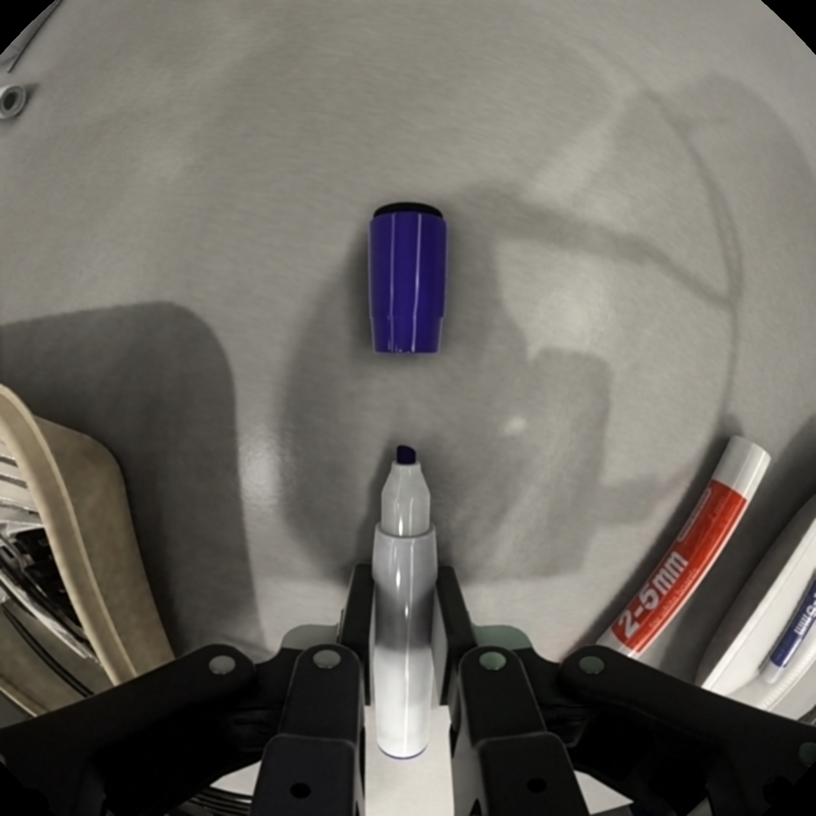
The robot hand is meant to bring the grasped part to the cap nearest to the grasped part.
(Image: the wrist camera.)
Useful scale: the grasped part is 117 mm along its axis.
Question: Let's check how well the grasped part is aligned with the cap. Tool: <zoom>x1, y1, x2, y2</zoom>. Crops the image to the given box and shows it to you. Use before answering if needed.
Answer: <zoom>320, 250, 640, 570</zoom>
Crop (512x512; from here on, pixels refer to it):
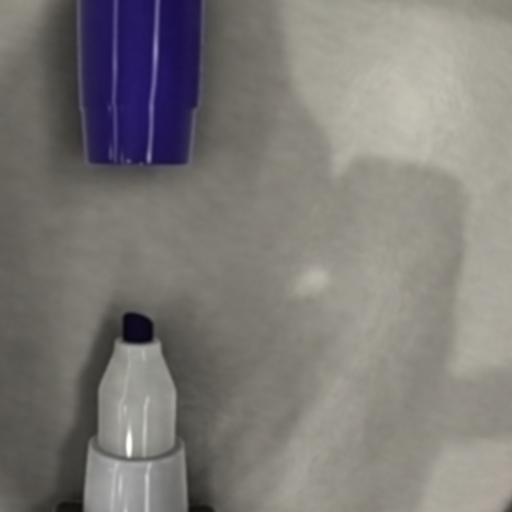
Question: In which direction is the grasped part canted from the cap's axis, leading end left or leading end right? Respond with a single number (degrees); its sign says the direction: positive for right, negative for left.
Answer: 0.2
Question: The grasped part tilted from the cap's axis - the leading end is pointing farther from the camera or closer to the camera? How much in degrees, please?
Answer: 4.3 degrees farther
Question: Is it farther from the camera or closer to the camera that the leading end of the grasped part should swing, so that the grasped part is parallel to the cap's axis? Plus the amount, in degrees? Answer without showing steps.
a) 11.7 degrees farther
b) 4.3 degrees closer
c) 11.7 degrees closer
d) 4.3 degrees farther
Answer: b
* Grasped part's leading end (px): [135, 311]
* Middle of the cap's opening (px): [138, 164]
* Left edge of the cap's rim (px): [93, 163]
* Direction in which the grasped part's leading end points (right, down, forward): [0.01, -1.00, -0.09]
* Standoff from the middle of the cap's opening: 21.9 mm
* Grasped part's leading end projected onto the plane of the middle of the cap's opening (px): [137, 163]
